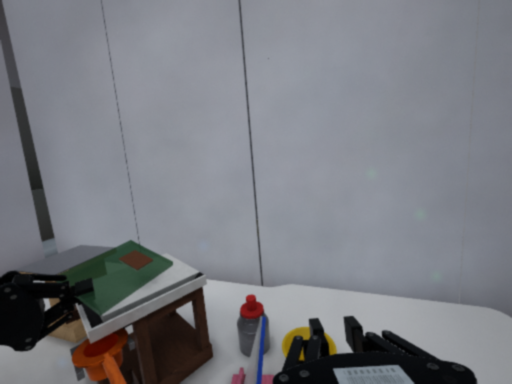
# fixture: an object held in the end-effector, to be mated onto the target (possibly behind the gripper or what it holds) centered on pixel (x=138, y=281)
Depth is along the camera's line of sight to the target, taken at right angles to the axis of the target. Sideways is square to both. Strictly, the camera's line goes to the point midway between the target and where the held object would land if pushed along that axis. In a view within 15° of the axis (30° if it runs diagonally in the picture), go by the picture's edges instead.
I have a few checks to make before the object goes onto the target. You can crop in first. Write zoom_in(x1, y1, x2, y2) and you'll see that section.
zoom_in(0, 74, 310, 384)
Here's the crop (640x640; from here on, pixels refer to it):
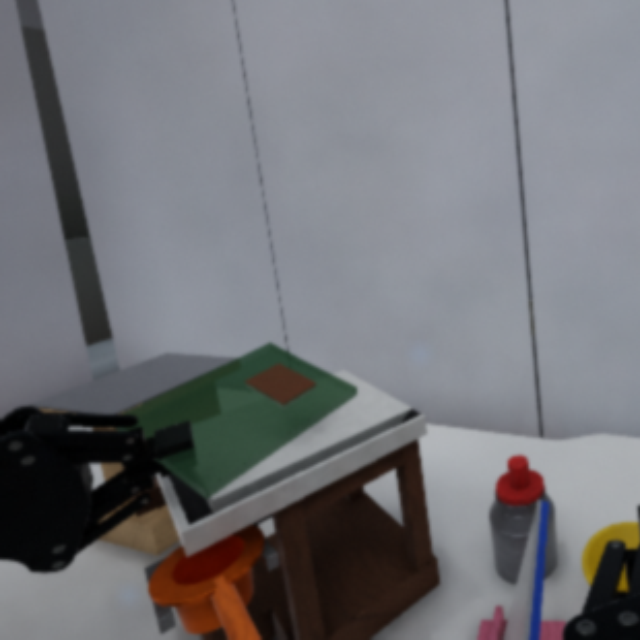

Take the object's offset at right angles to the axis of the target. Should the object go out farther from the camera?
Yes

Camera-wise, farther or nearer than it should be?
Nearer

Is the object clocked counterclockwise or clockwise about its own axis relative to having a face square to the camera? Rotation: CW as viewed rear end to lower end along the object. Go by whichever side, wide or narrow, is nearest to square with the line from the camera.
counterclockwise

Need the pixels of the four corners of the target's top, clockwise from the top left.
[144, 440], [344, 369], [425, 414], [180, 532]

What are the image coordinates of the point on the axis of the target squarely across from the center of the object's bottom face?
[279, 391]

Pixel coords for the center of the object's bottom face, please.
[245, 410]

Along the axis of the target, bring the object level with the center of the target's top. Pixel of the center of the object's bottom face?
[252, 448]

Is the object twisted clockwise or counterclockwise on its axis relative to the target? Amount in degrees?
counterclockwise, 17.2°

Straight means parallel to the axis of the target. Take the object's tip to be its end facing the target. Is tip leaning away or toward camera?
away

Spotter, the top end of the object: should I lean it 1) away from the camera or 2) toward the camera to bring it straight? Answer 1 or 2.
1

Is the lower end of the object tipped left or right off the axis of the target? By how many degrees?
left, 2.5°

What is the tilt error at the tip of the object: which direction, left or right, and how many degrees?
Left, 2.5°

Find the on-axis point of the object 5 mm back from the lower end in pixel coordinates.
[244, 404]

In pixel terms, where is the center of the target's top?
[286, 427]
